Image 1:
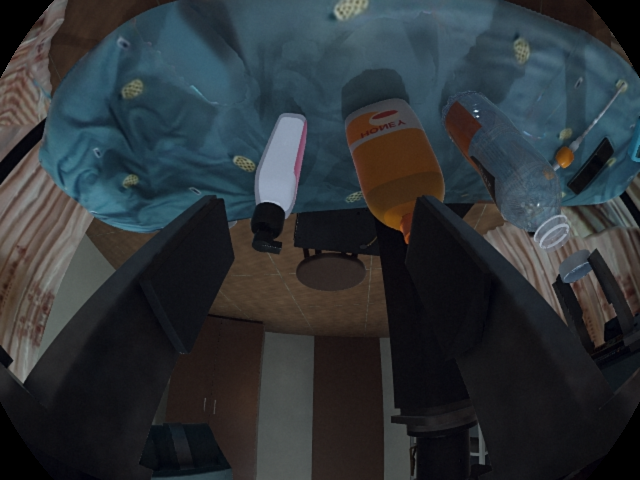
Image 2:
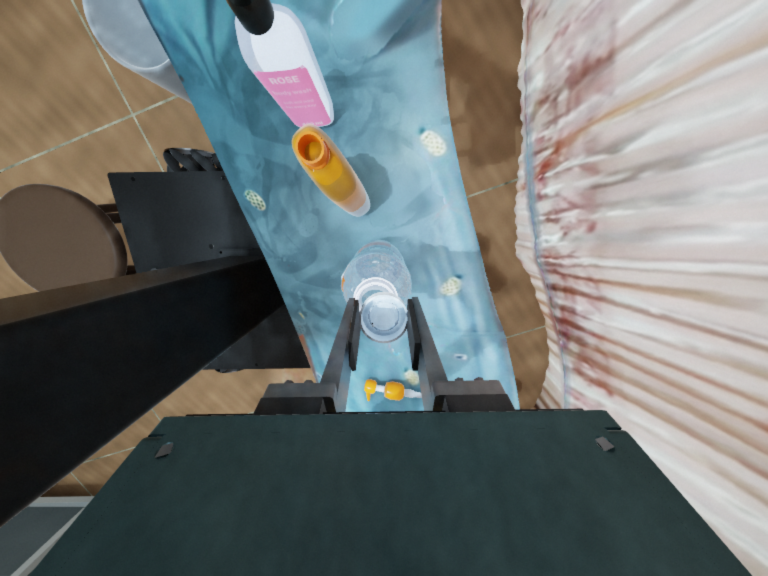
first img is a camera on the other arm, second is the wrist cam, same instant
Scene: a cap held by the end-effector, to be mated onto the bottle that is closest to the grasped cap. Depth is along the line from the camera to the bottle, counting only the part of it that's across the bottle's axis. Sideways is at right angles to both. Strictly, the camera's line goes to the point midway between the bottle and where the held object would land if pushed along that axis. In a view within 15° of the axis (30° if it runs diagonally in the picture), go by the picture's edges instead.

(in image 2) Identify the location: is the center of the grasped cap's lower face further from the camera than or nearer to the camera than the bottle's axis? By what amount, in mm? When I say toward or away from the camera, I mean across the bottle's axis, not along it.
nearer, 0.7 mm
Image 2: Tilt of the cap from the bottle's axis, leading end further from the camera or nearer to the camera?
further
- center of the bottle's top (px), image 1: (557, 242)
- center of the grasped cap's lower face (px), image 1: (574, 260)
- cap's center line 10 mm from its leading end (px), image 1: (578, 271)
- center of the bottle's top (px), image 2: (375, 304)
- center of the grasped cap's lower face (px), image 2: (383, 314)
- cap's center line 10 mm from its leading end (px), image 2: (383, 318)
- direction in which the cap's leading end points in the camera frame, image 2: [0.00, -0.17, 0.99]
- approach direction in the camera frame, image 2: [-0.01, -0.25, 0.97]
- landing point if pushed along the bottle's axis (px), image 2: (383, 304)
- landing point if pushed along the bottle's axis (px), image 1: (562, 238)
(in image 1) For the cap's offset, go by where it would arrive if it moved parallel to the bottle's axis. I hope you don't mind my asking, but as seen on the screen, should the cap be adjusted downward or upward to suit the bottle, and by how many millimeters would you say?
Downward, 6.6 mm
